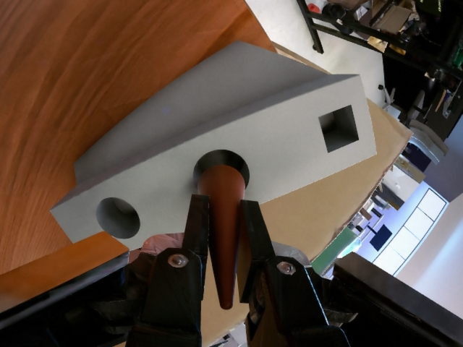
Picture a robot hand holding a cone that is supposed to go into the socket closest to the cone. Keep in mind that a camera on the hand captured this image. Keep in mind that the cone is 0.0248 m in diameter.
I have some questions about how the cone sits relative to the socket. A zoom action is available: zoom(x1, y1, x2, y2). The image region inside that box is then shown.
zoom(70, 67, 350, 347)
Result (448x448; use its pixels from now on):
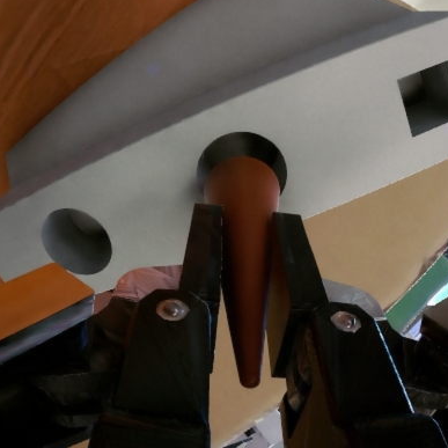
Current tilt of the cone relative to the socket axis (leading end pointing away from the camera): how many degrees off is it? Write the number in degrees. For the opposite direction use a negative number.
1
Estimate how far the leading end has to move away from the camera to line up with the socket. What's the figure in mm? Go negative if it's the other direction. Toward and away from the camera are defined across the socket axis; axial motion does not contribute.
-5.3
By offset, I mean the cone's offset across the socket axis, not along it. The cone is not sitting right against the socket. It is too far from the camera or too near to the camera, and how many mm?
Too far from the camera, by 5.3 mm.
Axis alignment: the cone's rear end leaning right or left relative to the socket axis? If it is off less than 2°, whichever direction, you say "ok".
ok
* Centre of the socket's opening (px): [241, 175]
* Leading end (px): [242, 192]
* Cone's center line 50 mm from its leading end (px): [246, 288]
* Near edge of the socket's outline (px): [240, 131]
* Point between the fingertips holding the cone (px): [242, 241]
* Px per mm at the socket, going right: 3.1
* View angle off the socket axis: 23°
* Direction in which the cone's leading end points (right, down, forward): [-0.05, -0.35, 0.93]
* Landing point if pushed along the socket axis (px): [241, 190]
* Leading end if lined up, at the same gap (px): [241, 177]
